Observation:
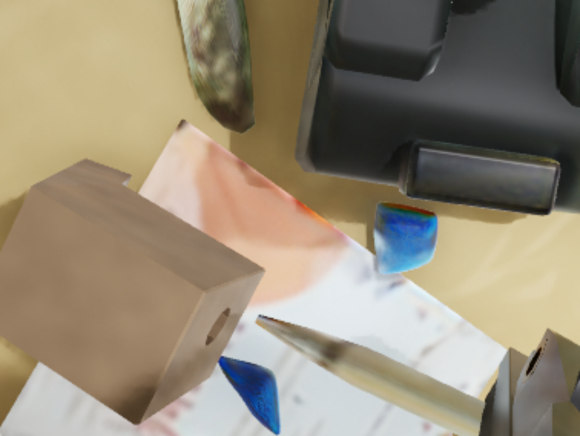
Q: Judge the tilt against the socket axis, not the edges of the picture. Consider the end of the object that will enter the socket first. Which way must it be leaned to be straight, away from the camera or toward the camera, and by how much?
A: Away from the camera, 12.2°
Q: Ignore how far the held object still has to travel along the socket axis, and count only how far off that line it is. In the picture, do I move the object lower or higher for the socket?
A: Move it lower in the picture.
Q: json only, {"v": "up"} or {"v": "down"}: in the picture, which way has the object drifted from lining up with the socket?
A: {"v": "up"}
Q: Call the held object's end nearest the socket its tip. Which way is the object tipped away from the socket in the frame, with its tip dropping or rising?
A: dropping
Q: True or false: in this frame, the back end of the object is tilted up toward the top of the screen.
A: True
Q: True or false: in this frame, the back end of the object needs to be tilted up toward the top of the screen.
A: False
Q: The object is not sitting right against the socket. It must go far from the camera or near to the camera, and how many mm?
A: Far from the camera, by 7.5 mm.
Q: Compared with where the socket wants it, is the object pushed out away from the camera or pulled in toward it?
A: Pulled in
